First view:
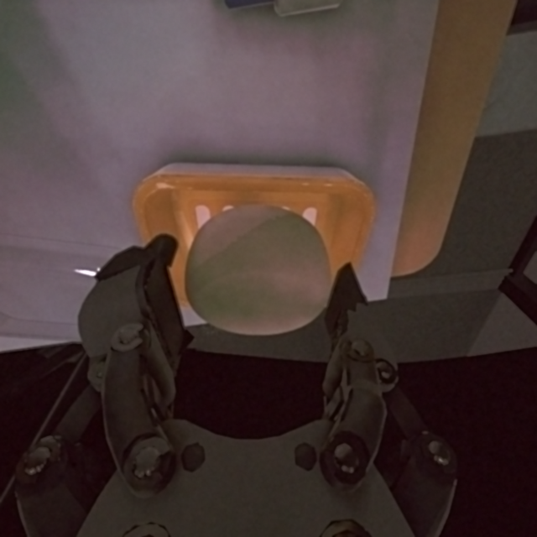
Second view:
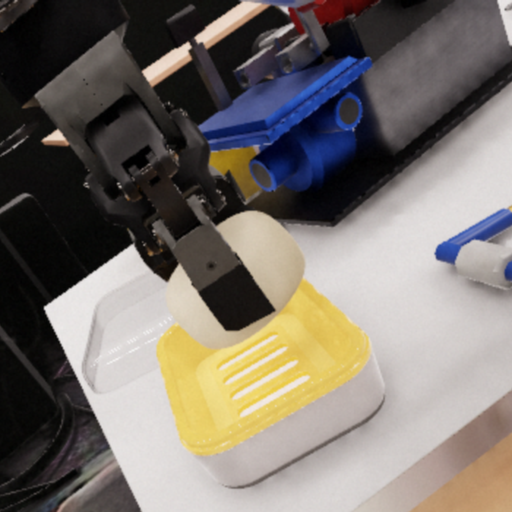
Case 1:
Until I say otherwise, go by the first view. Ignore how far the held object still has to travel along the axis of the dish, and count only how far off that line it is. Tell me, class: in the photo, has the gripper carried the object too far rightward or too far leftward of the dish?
It has carried it too far rightward.
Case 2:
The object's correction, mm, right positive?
-1.4 mm
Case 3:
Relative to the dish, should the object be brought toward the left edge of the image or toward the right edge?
It should be brought toward the left edge.
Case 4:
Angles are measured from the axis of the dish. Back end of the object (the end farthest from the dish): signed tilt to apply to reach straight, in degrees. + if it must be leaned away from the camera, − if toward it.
-12.7°
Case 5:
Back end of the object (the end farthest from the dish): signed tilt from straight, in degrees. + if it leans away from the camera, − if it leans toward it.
12.7°
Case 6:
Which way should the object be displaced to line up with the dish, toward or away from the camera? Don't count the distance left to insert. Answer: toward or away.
away
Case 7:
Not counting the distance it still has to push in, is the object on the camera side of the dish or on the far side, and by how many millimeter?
On the camera side, 14.7 mm.
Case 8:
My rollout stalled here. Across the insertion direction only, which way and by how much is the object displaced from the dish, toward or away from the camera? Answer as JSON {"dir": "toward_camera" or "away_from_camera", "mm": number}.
{"dir": "toward_camera", "mm": 14.7}
